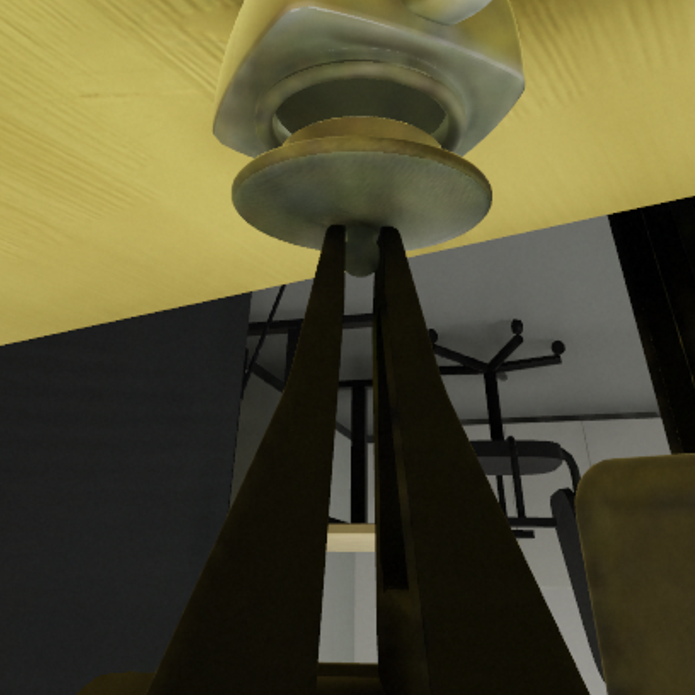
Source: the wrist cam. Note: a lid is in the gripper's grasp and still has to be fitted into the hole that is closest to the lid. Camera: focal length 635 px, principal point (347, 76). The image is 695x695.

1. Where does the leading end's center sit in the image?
(361, 157)

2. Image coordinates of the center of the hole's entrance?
(359, 135)

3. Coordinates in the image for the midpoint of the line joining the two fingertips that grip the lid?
(360, 234)

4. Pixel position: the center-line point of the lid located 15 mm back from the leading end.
(360, 220)

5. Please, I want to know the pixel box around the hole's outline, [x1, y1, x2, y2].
[269, 79, 449, 180]

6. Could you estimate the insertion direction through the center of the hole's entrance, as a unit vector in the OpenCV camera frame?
[0.01, -0.78, 0.63]

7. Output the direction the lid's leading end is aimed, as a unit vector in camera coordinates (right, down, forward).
[0.02, -0.82, 0.57]

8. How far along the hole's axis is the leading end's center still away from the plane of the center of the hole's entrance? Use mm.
4.5 mm

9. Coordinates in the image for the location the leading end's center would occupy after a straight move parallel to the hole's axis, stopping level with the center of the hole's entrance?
(361, 140)

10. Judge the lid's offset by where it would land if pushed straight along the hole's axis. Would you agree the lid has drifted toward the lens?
No

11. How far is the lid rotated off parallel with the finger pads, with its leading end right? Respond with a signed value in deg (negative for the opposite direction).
0

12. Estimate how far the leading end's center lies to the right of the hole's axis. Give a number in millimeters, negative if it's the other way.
0.4

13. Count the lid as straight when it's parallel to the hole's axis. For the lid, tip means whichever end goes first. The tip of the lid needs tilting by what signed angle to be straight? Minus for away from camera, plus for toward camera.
-4°
